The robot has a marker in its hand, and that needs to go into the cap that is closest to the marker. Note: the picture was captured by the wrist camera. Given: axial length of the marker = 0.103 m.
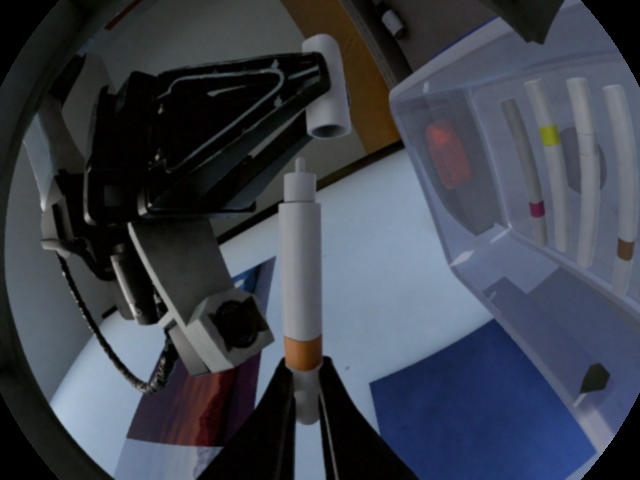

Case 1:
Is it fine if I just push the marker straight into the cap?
No. Swing the marker's back end 4° to the right, pivoting on its leading end. Move the marker 10 mm to the right and 6 mm toward the viewer. Then slide it straight in.
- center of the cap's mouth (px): [329, 131]
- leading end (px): [300, 157]
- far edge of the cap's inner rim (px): [328, 137]
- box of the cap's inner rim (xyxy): [311, 124, 347, 137]
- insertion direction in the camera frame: [-0.08, -0.99, -0.07]
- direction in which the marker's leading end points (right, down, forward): [-0.01, -1.00, -0.08]
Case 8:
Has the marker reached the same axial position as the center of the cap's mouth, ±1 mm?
no
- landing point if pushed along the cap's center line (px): [298, 140]
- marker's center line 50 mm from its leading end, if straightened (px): [312, 306]
